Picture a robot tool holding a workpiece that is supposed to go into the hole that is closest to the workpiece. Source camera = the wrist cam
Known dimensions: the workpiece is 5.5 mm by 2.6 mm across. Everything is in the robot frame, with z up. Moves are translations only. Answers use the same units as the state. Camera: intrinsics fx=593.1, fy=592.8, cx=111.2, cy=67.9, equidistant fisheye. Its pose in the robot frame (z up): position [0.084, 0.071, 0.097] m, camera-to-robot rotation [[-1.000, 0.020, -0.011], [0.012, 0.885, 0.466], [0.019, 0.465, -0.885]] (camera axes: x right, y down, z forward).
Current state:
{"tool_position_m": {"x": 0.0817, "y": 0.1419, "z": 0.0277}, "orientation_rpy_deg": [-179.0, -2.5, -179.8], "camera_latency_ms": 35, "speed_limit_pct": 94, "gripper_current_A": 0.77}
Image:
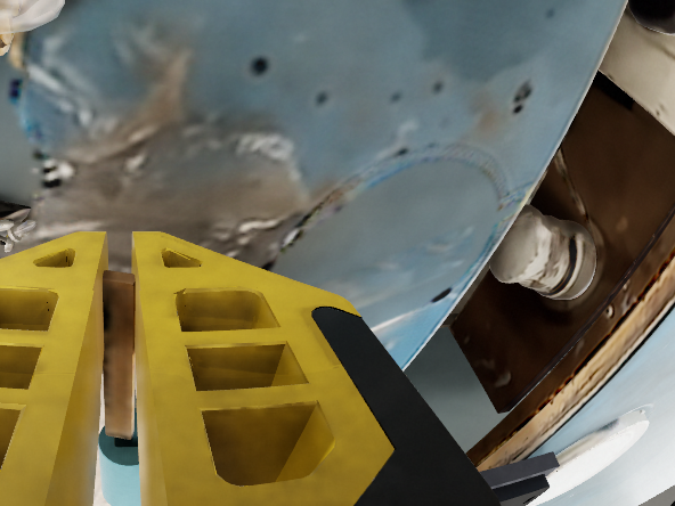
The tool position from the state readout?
{"x": 0.0817, "y": 0.1419, "z": 0.0277}

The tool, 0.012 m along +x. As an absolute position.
{"x": 0.0937, "y": 0.1419, "z": 0.0277}

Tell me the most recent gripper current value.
0.77 A
